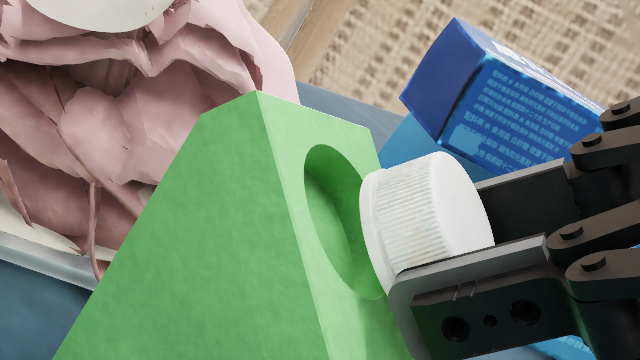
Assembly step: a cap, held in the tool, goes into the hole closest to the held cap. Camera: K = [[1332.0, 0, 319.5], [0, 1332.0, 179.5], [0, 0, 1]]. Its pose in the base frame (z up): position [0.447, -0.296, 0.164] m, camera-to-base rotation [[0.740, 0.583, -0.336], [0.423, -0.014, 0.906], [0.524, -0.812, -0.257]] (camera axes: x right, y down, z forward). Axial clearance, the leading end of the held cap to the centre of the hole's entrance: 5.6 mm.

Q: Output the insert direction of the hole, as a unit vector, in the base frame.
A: [-0.55, 0.00, -0.83]
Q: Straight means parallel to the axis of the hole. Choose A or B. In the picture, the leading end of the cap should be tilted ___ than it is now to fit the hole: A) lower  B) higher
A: A
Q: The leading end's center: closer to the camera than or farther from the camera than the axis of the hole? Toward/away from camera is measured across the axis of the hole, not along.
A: farther
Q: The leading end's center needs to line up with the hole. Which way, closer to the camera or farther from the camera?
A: closer
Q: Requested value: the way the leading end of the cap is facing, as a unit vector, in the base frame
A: [-0.59, -0.01, -0.81]
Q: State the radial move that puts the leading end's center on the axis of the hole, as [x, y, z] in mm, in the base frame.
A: [-7.5, -9.6, 5.0]
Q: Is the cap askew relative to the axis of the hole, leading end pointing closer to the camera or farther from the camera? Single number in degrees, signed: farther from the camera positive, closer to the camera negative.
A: -0.5
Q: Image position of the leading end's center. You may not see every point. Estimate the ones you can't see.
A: (397, 247)
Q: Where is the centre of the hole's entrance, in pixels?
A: (348, 221)
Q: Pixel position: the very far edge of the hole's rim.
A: (377, 210)
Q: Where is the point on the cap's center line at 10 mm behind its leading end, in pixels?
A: (434, 234)
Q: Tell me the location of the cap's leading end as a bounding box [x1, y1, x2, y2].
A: [358, 173, 432, 323]
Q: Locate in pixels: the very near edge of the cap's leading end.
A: (369, 259)
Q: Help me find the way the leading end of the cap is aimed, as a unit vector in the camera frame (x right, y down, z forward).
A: [-0.86, 0.32, 0.39]
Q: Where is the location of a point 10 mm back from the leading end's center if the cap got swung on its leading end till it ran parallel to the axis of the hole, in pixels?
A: (433, 233)
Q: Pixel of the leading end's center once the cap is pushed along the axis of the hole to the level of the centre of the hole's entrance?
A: (377, 254)
